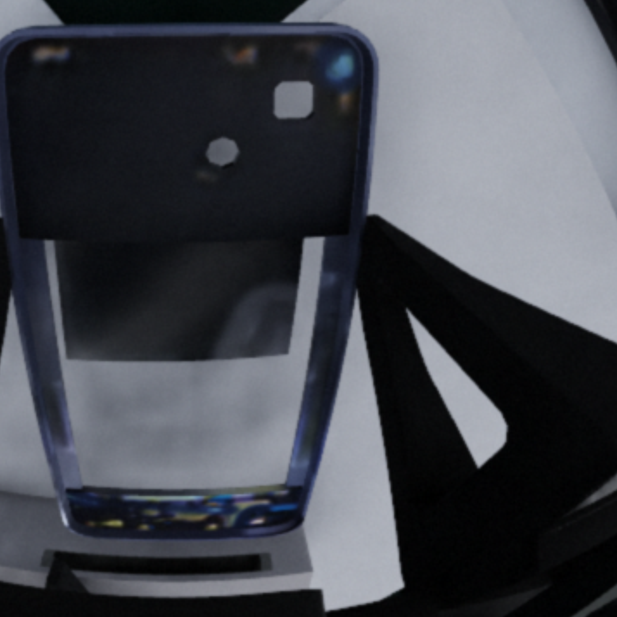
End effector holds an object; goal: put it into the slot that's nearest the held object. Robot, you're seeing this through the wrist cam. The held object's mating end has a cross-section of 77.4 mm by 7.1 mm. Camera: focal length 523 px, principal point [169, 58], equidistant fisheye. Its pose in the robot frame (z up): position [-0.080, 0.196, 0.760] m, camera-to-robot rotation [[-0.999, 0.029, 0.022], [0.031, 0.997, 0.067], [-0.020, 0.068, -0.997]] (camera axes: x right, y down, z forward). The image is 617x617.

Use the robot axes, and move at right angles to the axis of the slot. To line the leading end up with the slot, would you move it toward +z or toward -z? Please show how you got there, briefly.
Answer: Move to the right ≈ -10.7 mm, along [-1.00, 0.00, -0.07]
Move away from the viewer ≈ 5.7 mm, along [0.07, 0.00, -1.00]
z: -10.7 × -0.07 + 5.7 × -1.0 = -5.0 mm
Final answer: -z

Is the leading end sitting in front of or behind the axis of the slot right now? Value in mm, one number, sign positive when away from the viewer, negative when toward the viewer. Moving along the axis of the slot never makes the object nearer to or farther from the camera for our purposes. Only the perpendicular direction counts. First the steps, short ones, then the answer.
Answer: Leading end at [183, 534], slot at [155, 565]
Gap along the axis ≈ 32.3 mm
Pushed straight in, it lands at [185, 575]
Its miss has a component of 11.3 px toward the viewer
Scale that way ≈ 1.99 px/mm
Offset = 11.3 / 1.99 = 5.7 mm
Final answer: -5.7

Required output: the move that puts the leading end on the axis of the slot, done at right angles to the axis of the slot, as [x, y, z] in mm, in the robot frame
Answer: [11.1, 0.0, -4.9]

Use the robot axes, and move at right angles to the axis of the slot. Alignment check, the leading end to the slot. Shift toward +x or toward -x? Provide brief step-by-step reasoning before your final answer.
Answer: Move to the right ≈ -10.7 mm, along [-1.00, 0.00, -0.07]
Move away from the viewer ≈ 5.7 mm, along [0.07, 0.00, -1.00]
x: -10.7 × -1.0 + 5.7 × 0.07 = 11.1 mm
Final answer: +x

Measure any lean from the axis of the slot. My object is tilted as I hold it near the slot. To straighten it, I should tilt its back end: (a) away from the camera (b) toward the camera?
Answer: a

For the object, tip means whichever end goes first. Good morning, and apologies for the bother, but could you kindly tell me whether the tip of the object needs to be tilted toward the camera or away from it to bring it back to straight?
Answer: Toward

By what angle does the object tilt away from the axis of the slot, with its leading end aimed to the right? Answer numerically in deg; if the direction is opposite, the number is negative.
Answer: -1

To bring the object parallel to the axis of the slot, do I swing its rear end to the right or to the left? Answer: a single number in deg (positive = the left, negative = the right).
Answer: 1

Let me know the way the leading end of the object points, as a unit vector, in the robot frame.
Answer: [0.02, 1.00, -0.06]

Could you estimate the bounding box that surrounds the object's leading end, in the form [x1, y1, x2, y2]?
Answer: [79, 520, 287, 537]

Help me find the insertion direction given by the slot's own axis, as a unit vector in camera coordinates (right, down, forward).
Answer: [0.03, 1.00, 0.07]

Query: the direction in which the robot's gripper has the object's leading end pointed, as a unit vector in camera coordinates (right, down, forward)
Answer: [0.01, 0.99, 0.13]

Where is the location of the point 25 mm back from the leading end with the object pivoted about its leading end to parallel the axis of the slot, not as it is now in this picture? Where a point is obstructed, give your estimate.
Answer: [182, 493]

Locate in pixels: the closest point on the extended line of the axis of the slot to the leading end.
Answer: [151, 523]

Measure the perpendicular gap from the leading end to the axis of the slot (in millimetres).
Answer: 12.1 mm
